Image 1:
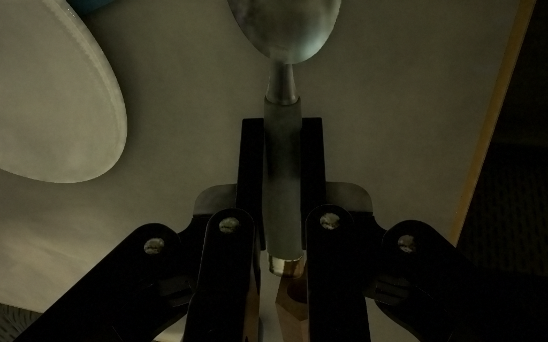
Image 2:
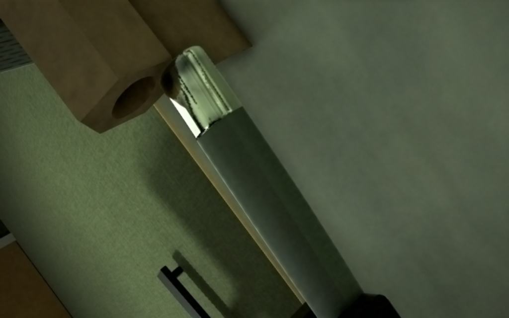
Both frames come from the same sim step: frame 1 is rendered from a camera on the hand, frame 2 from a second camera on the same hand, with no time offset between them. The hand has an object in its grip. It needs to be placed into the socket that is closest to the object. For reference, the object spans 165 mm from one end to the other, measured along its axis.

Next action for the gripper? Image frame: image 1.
Tilt the object's back end 4.5° left and 2.6° away from the camera, pivoting on its leading end. Shift the object 8 mm right and 11 mm towards the camera. Then push it straight in.
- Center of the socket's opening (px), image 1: (306, 291)
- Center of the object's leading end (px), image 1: (285, 270)
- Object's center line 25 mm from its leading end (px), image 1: (285, 238)
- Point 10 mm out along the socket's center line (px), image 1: (304, 279)
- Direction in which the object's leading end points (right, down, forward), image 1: [0.03, 0.67, 0.74]
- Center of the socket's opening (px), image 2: (133, 98)
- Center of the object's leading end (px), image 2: (177, 63)
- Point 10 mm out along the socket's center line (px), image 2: (159, 131)
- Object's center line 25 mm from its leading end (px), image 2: (238, 153)
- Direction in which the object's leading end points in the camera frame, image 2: [-0.56, -0.83, -0.01]
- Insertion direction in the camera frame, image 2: [-0.61, -0.79, 0.04]
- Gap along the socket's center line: 1 mm
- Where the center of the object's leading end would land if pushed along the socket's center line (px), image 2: (175, 60)
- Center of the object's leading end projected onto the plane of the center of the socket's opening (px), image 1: (285, 271)

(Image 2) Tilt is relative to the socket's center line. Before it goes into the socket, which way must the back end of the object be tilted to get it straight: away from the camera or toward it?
The back end must be tilted 3.6° toward the camera.

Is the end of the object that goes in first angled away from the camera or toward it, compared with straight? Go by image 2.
toward
